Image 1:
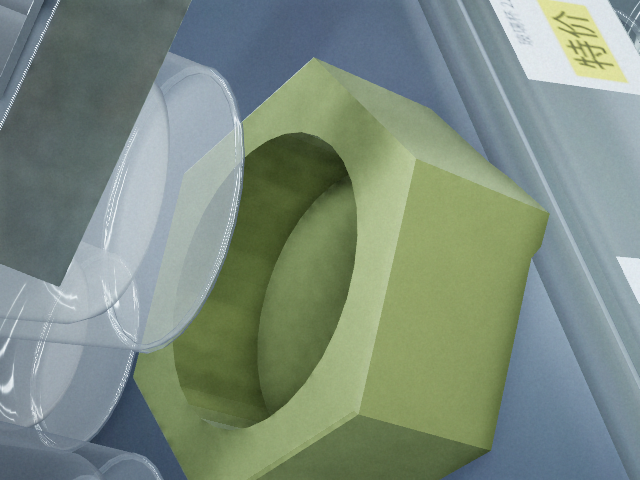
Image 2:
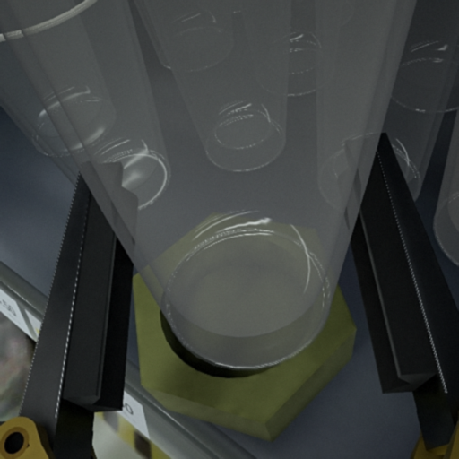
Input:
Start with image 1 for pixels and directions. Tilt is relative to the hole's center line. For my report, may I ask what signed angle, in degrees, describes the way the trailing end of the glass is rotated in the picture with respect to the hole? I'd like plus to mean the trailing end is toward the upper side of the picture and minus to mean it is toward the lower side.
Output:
-5°

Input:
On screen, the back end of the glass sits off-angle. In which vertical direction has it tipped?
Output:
Down

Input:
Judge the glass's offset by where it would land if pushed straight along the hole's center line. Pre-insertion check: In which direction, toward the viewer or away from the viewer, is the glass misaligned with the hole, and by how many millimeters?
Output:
Away from the viewer, 7.4 mm

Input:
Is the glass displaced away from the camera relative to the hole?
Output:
Yes

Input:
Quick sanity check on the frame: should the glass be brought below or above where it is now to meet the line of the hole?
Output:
Below

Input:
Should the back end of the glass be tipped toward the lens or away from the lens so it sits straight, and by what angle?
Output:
Toward the lens, 4°
